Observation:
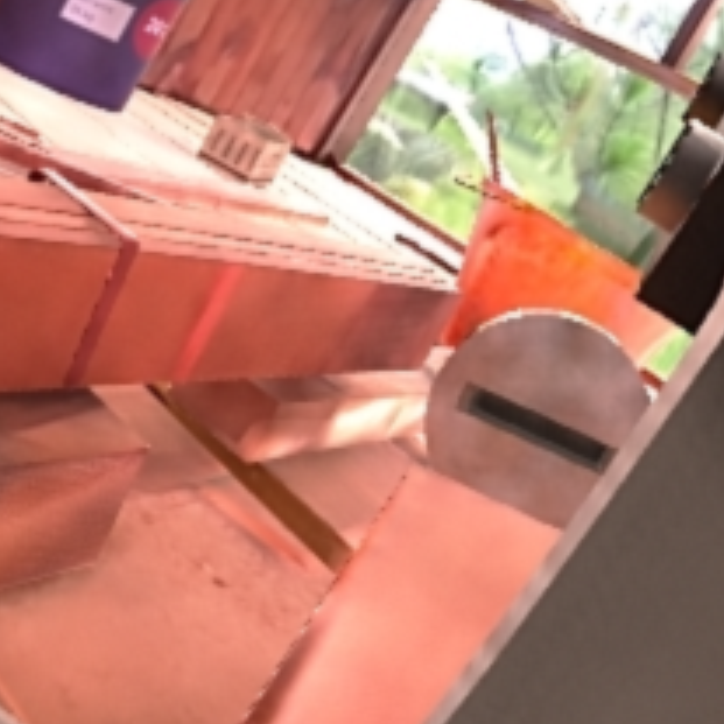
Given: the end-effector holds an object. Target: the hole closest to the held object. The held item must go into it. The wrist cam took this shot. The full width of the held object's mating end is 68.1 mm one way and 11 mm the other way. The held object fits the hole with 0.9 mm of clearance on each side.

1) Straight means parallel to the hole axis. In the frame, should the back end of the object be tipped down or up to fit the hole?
up

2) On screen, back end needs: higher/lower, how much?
Higher, 3°

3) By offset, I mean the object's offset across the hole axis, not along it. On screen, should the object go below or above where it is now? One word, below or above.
below

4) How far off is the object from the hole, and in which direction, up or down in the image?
10.3 mm up

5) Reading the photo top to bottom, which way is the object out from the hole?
Toward the top

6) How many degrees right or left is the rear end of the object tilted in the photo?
3° left.

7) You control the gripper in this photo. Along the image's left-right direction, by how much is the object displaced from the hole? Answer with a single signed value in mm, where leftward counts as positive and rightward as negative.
+4.5 mm

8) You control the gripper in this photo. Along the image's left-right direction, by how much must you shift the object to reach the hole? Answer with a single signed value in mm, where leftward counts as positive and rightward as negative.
-4.5 mm
